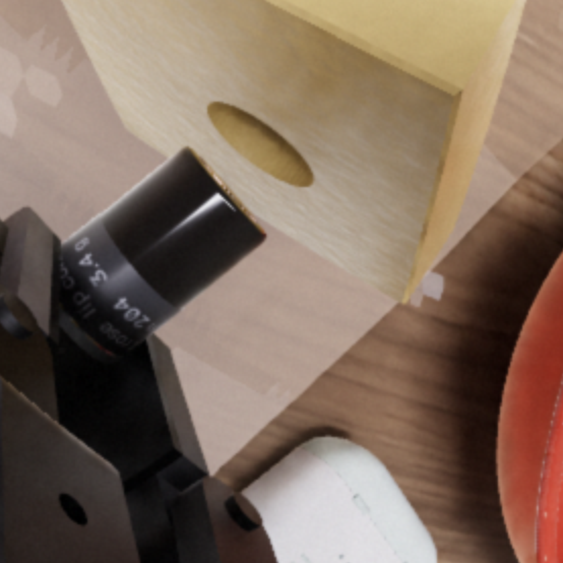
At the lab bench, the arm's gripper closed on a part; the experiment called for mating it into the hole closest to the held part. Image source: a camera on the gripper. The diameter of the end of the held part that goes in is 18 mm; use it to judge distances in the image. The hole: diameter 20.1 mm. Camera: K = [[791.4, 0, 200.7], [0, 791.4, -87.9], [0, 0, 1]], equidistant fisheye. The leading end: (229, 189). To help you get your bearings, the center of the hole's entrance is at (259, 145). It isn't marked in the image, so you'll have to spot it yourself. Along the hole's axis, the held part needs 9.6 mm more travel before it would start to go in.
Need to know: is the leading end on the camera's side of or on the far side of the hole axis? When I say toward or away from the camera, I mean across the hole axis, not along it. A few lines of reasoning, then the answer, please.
Leading end at (229, 189), hole at (259, 145)
Gap along the axis ≈ 9.6 mm
Pushed straight in, it lands at (268, 139)
Its miss has a component of 10.7 px towards the camera
Scale that way ≈ 2.05 px/mm
Offset = 10.7 / 2.05 = 5.2 mm
Answer: camera's side

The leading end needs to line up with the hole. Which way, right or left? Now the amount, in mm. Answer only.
left, 0.6 mm

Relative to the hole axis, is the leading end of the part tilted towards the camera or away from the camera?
towards

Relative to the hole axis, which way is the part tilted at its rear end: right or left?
left
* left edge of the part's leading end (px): (188, 142)
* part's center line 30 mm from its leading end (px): (70, 316)
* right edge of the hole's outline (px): (311, 185)
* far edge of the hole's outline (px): (248, 160)
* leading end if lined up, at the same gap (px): (221, 193)
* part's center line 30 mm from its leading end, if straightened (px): (93, 351)
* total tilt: 19°
